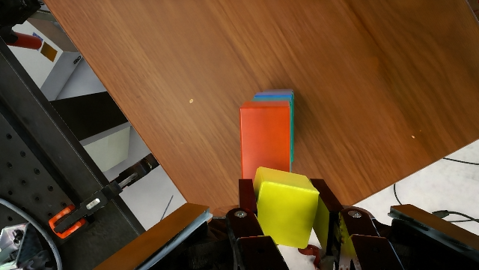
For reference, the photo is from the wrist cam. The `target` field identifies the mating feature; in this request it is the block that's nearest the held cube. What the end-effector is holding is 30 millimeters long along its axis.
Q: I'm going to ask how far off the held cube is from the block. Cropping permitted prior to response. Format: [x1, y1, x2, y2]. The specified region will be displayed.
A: [150, 0, 420, 270]
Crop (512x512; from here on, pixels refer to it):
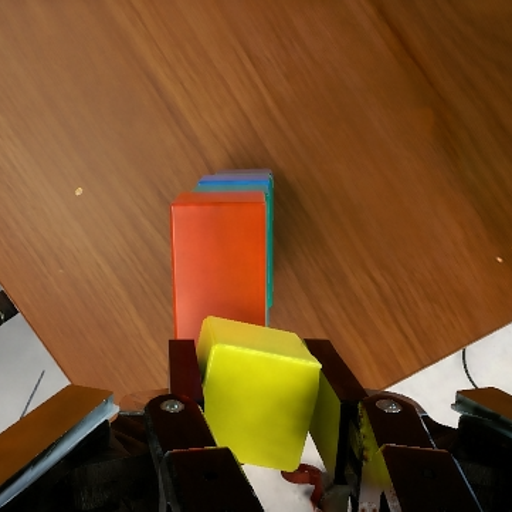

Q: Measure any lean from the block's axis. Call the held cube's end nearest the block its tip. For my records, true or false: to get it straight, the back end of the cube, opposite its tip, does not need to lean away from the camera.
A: False

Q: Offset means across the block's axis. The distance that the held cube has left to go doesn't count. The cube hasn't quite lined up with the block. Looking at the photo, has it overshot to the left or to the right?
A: It has overshot to the right.

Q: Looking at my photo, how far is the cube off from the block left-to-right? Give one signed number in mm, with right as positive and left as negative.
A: +8.8 mm

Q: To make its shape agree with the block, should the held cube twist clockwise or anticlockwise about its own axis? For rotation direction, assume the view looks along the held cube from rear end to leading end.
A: Anticlockwise

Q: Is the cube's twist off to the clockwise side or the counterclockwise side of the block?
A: clockwise

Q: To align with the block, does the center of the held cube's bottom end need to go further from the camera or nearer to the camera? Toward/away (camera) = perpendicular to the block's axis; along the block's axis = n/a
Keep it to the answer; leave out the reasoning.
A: Nearer

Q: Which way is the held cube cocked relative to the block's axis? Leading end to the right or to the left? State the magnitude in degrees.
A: Left, 9°

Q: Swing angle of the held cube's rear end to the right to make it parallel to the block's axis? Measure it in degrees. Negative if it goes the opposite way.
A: -9

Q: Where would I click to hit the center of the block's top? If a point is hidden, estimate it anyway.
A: [218, 298]

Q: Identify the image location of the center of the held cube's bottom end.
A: [240, 370]

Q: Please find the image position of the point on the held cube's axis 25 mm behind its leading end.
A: [254, 402]

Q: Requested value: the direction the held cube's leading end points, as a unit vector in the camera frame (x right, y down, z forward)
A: [-0.02, -0.14, 0.99]

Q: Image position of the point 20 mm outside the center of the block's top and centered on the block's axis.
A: [215, 319]

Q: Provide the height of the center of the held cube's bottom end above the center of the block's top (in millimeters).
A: 14.3 mm

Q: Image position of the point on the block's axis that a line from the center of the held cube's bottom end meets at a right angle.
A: [216, 312]

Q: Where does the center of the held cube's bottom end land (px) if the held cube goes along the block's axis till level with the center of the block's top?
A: [241, 352]

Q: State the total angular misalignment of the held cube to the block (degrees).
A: 10°
